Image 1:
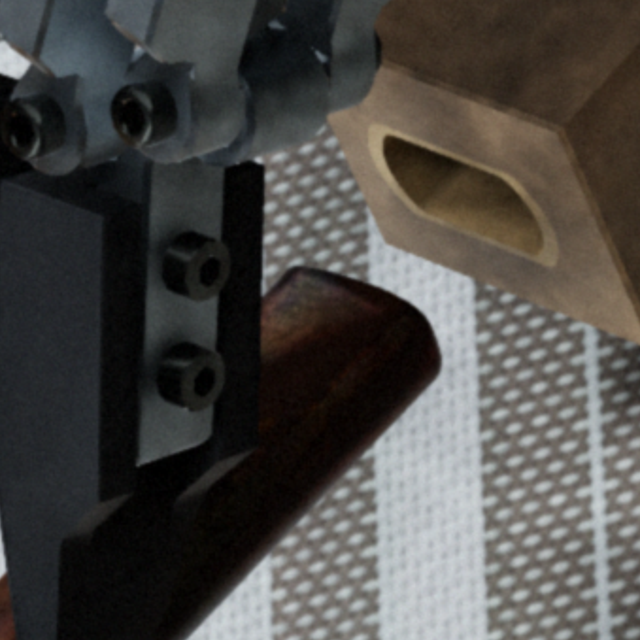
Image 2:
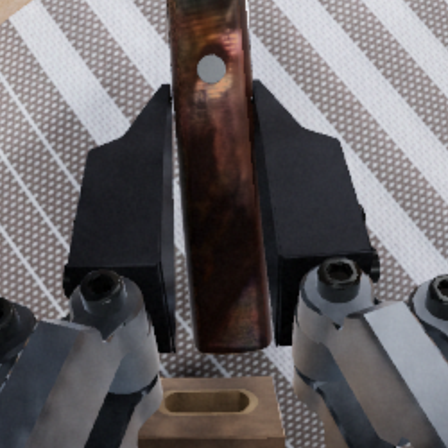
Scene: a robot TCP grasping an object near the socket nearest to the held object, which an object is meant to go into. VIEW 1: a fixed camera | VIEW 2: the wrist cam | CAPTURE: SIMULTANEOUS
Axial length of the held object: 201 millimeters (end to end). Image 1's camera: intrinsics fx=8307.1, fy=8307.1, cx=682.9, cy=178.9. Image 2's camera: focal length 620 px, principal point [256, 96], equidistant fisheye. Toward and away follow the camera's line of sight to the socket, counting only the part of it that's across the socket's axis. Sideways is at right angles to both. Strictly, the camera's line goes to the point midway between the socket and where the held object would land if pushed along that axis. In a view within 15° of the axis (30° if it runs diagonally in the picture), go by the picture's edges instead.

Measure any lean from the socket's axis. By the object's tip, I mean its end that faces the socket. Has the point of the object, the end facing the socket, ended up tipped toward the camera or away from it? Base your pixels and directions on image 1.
Away from it
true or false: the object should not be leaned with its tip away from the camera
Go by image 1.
true
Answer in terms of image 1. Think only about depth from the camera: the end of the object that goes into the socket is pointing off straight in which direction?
Away from the camera
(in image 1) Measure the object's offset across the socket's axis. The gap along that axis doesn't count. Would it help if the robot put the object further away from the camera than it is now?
No
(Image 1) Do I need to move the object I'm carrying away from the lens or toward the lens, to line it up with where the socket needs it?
I need to move it toward the lens.
